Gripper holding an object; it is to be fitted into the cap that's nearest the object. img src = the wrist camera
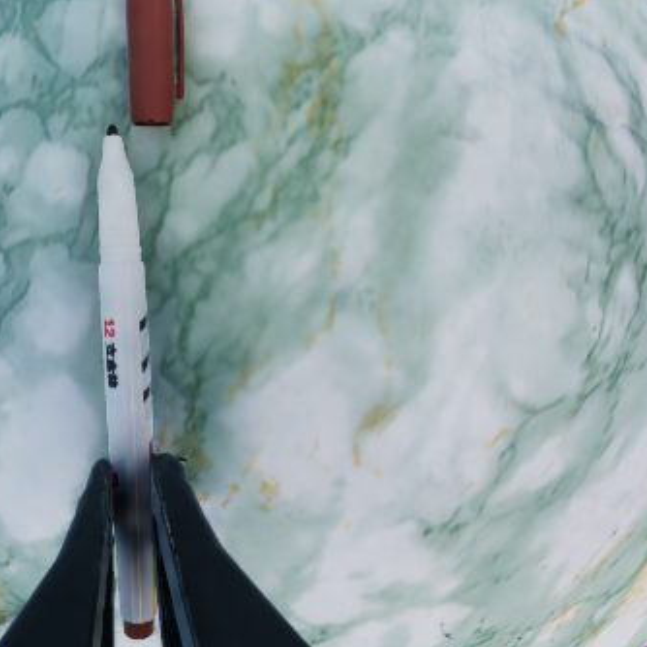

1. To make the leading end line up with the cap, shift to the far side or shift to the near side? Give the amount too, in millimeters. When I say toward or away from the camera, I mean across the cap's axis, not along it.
Can't tell exactly from this view: probably between 1.0 mm to the far side and 14.0 mm to the far side. I'd look again from closer, or from another side.
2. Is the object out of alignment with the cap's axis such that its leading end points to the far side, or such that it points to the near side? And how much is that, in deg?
far side, 14°
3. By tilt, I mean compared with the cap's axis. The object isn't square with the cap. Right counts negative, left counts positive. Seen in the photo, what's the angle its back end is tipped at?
-4°
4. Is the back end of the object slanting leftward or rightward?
It slants rightward.
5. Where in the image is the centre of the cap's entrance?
[152, 123]
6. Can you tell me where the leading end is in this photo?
[111, 124]
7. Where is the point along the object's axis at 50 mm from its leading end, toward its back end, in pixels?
[125, 341]
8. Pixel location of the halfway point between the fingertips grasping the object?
[133, 479]
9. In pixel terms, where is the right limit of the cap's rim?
[171, 124]
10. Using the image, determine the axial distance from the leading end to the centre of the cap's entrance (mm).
1.1 mm
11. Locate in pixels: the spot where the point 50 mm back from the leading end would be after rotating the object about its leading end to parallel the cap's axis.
[112, 331]
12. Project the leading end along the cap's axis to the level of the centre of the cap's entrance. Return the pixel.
[111, 120]
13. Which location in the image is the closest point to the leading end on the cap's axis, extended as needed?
[152, 128]
